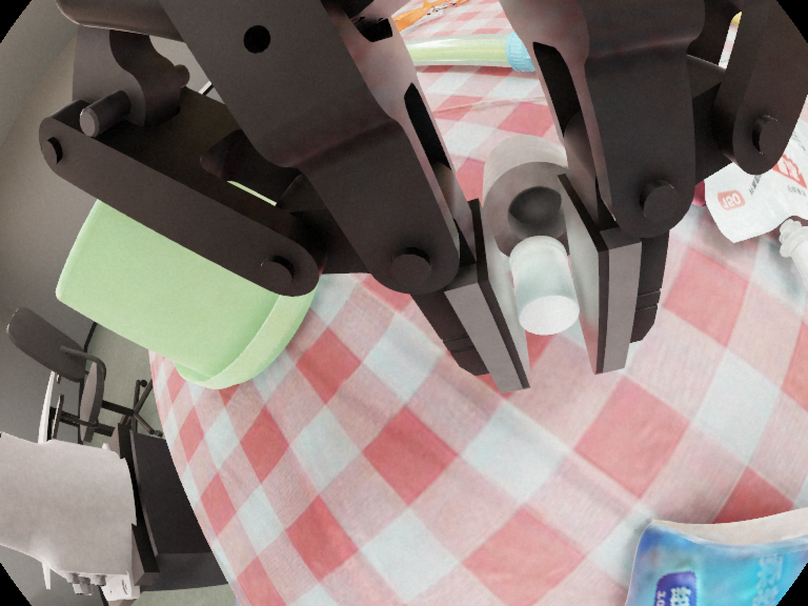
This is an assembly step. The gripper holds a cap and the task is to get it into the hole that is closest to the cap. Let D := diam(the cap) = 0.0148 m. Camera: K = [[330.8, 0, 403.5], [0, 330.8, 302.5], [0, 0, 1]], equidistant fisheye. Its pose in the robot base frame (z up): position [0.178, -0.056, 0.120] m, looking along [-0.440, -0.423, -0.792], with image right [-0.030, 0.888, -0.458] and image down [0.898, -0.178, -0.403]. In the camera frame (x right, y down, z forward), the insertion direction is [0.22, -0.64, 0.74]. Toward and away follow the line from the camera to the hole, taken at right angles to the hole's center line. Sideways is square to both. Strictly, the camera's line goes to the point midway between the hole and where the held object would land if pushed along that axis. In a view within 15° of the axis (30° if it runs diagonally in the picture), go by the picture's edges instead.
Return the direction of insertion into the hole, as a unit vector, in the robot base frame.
[-0.90, 0.00, -0.43]
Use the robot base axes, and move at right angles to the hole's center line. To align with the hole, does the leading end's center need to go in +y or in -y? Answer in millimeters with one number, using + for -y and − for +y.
-2.7
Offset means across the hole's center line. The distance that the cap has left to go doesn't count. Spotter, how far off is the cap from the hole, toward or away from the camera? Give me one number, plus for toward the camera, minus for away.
-9.4 mm
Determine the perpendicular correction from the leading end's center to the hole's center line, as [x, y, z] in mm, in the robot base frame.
[-4.0, 2.7, 8.6]
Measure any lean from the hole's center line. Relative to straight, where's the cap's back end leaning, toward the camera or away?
It's leaning away from the camera.
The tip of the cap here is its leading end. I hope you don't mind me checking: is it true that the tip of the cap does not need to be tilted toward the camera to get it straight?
Yes
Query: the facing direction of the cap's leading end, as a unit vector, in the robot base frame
[-0.96, -0.01, -0.28]
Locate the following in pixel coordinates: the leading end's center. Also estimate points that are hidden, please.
(538, 258)
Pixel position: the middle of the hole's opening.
(539, 216)
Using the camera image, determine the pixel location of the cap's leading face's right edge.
(566, 252)
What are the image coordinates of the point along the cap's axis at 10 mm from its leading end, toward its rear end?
(544, 287)
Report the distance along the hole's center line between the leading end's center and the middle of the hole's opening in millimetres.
4.0 mm
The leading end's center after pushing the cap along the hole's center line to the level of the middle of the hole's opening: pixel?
(536, 250)
